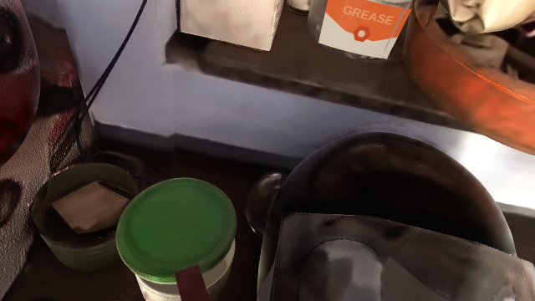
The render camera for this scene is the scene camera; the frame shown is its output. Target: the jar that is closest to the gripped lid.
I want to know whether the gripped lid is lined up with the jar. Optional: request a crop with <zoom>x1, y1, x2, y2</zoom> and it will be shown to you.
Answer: <zoom>110, 111, 300, 301</zoom>
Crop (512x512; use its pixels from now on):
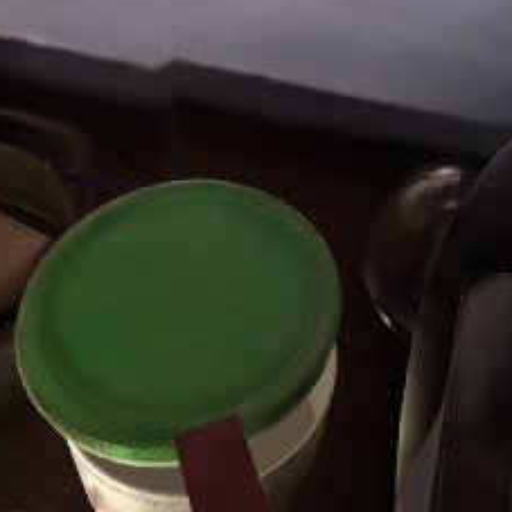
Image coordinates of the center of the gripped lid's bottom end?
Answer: (185, 316)
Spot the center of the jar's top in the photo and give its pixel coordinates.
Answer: (199, 358)
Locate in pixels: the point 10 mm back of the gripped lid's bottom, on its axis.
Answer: (182, 302)
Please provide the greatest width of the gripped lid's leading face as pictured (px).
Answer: 323 px
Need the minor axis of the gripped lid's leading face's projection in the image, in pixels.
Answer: 262 px
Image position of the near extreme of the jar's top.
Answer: (206, 497)
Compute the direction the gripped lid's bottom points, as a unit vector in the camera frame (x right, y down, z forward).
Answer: [-0.05, 0.69, 0.72]
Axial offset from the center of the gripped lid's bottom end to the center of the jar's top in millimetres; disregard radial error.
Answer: 24.6 mm
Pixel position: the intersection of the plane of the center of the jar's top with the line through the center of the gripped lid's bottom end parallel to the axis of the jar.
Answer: (187, 347)
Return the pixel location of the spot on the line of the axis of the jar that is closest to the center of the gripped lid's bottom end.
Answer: (198, 327)
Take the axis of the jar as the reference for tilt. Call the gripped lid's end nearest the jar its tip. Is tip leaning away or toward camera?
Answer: toward
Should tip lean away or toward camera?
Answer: away
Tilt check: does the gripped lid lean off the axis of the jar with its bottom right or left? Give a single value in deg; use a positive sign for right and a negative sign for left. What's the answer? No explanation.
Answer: 6
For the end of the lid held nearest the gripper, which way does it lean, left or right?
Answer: left
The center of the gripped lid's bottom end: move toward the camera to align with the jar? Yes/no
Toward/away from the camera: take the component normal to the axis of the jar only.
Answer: Yes
